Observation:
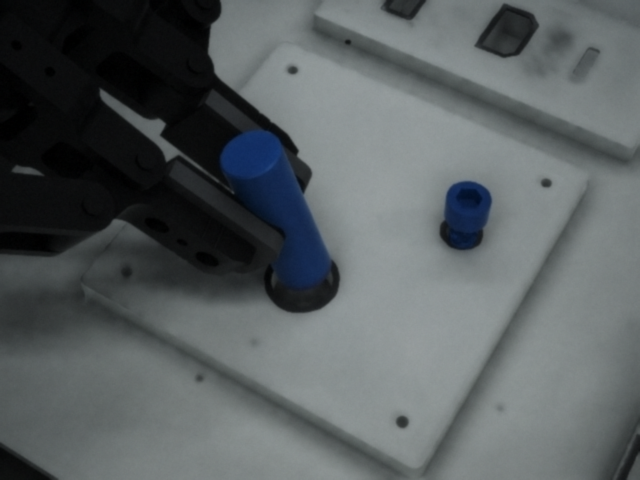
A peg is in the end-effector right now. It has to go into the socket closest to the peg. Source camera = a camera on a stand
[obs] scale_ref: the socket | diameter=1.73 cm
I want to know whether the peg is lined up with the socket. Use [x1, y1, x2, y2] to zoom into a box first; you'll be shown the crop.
[190, 150, 430, 390]
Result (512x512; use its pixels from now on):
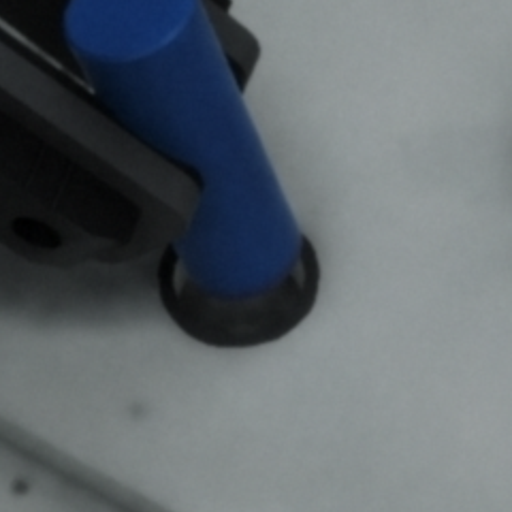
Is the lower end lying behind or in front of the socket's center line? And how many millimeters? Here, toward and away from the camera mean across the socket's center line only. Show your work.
Lower end at (244, 253), socket at (239, 277)
Gap along the axis ≈ 3.2 mm
Pushed straight in, it lands at (245, 265)
Its miss has a component of 11.2 px away from the viewer
Scale that way ≈ 6.38 px/mm
Offset = 11.2 / 6.38 = 1.8 mm
So: 1.8 mm behind
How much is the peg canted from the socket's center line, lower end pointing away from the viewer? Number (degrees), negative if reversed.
-5
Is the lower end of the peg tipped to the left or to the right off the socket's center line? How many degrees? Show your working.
Lower end at (244, 253)
50 mm back along its center line: (129, 6)
If it were straight, that would be at (233, 22)
The difference has a component of 103.7 px to the left
At about 8.69 px/mm, that's 103.7 / 8.69 = 11.9 mm
Its upper end leans asin(11.9 / 50) = 14° that way, so its lower end points to the right
So: 14° right
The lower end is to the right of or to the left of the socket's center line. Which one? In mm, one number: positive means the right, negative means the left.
0.9
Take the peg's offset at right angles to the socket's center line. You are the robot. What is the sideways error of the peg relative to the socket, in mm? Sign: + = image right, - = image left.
+0.9 mm
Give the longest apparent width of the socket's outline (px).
130
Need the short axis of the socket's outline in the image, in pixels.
111
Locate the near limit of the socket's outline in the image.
(242, 334)
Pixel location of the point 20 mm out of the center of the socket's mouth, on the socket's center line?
(234, 195)
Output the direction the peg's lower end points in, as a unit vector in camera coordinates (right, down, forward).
[0.26, 0.59, 0.76]
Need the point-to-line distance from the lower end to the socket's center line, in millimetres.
2.0
